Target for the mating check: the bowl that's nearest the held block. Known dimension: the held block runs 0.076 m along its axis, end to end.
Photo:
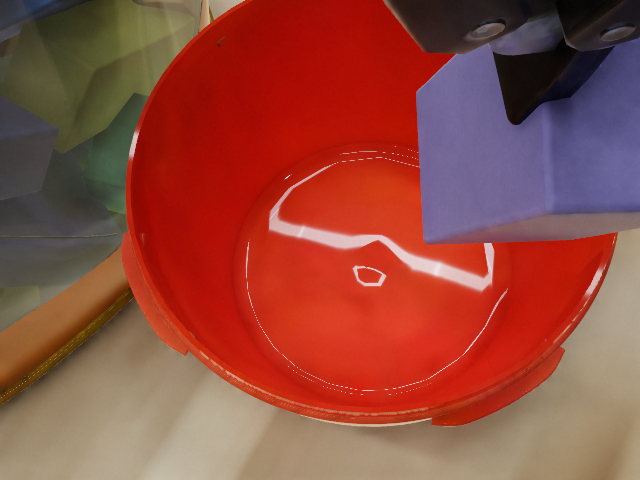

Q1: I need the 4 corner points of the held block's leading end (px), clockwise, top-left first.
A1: (414, 90), (565, 88), (573, 239), (422, 245)
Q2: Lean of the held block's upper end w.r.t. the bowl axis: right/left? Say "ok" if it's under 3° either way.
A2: Right
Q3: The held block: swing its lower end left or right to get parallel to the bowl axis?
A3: Right
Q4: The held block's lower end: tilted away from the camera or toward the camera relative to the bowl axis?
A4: Away
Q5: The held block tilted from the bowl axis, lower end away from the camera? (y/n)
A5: Yes
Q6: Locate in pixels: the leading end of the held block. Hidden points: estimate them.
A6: (494, 165)
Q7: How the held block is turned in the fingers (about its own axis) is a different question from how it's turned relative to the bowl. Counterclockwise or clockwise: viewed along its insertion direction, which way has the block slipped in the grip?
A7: It has slipped clockwise in the grip.
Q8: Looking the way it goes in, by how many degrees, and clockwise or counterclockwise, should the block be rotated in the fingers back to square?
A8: It should be rotated 7° counterclockwise back to square.
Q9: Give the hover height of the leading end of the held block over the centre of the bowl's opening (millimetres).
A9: 32 mm
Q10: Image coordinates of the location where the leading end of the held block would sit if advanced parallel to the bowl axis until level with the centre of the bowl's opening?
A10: (481, 219)
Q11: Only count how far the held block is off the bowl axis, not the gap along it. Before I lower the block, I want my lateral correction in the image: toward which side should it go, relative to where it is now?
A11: The left.
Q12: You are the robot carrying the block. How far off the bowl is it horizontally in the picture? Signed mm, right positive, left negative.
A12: +32 mm
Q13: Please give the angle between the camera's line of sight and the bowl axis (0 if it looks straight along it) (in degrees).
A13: 27°
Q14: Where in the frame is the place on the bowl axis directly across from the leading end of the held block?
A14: (368, 109)
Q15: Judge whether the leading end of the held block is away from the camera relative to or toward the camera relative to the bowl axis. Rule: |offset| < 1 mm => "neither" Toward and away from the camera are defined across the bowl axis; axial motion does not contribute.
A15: Toward
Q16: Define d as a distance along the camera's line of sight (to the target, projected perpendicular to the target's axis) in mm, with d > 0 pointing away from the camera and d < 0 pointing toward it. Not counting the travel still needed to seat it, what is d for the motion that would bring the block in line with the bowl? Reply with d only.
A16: 12
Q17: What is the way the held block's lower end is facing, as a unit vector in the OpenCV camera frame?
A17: [-0.15, 0.06, 0.99]
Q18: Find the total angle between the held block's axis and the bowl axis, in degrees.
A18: 22°
